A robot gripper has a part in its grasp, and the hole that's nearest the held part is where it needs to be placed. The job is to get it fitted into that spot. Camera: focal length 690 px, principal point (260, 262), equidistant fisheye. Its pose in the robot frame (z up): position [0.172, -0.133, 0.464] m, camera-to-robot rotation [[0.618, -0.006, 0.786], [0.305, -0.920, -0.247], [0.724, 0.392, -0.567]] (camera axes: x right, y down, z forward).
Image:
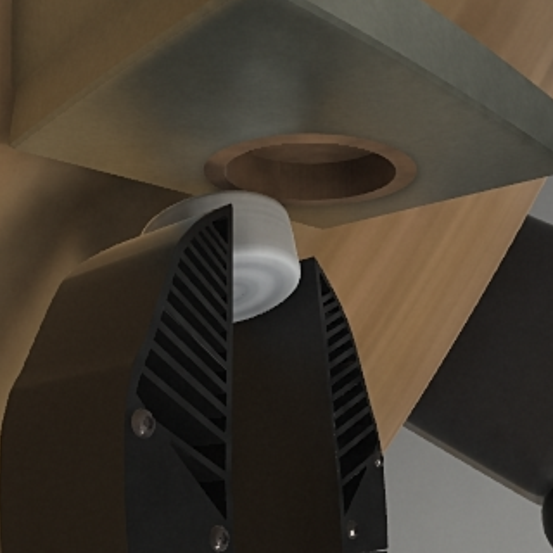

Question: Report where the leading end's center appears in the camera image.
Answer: (214, 236)
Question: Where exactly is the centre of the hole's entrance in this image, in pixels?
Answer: (310, 174)
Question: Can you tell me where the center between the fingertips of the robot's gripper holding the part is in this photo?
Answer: (220, 249)
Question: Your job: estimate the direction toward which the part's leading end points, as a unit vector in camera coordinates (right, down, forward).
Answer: [-0.22, -0.85, 0.48]
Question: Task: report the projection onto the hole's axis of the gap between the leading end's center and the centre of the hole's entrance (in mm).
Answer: 8.3 mm
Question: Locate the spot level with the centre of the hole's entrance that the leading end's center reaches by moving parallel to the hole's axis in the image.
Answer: (216, 197)
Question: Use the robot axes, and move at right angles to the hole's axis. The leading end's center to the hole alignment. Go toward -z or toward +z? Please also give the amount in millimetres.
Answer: +z, 20.8 mm
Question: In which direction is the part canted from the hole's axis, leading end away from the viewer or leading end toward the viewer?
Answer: away
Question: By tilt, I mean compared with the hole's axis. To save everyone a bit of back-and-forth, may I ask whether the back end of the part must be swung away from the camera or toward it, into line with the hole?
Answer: Away
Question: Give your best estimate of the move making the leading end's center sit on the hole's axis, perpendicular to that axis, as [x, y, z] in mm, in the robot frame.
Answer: [-0.4, 11.9, 20.8]
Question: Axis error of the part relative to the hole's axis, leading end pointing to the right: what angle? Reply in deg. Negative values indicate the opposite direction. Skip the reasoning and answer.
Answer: -13
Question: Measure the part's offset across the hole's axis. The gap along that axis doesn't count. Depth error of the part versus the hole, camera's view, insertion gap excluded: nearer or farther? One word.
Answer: farther
